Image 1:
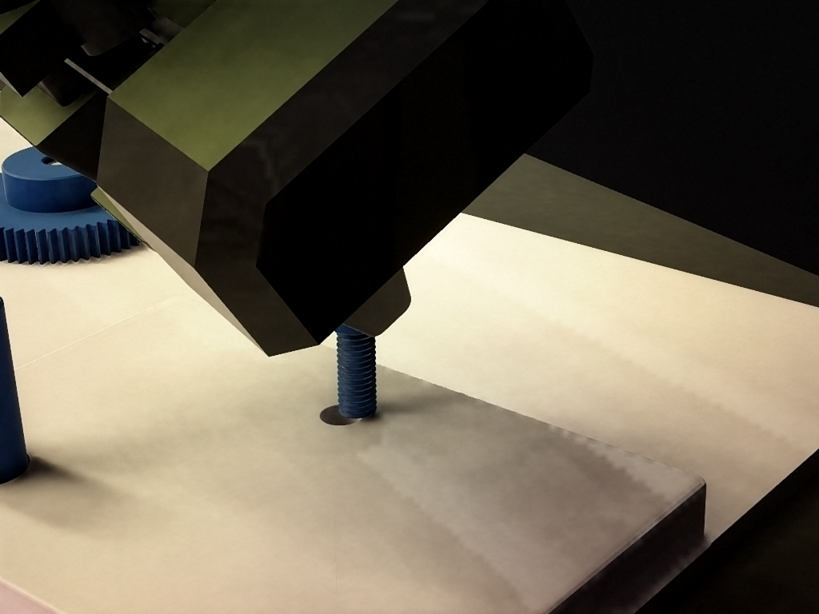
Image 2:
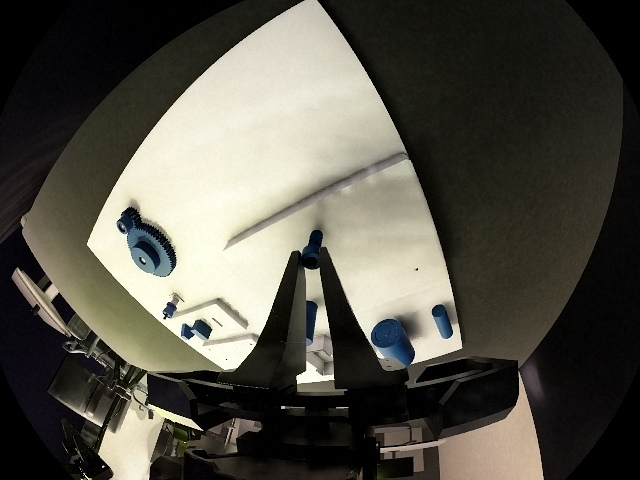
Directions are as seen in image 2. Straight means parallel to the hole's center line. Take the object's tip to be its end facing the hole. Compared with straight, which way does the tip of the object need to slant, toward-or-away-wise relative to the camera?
Toward the camera

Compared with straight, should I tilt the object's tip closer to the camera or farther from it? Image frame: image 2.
Closer to the camera.

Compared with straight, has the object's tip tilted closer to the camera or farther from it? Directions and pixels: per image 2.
Farther from the camera.

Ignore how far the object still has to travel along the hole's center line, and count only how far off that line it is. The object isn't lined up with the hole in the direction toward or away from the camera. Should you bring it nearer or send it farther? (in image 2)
Farther
